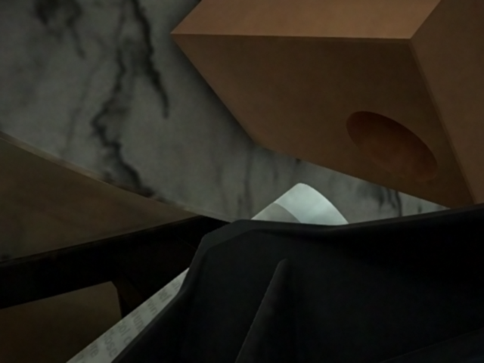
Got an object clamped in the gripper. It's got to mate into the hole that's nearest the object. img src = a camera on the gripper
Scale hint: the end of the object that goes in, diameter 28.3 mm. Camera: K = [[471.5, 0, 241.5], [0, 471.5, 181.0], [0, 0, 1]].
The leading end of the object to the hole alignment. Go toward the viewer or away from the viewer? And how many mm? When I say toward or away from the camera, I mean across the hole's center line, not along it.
7 mm away
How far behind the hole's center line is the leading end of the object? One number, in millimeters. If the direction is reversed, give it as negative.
-7
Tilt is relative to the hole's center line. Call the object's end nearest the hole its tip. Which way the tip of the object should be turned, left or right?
It should be turned to the left.
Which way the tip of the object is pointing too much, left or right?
It points too much to the right.
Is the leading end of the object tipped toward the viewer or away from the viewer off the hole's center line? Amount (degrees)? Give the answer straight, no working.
2° away
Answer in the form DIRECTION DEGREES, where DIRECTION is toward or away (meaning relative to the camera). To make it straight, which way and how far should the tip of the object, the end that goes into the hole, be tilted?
toward 2
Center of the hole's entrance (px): [389, 147]
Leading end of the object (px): [329, 224]
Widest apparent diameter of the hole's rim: 106 px
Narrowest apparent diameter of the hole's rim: 47 px
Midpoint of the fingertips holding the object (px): [251, 267]
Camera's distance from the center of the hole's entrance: 14.8 cm
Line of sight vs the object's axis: 74°
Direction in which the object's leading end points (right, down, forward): [0.79, -0.59, 0.20]
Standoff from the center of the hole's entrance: 32 mm
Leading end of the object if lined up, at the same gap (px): [326, 230]
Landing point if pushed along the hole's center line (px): [395, 137]
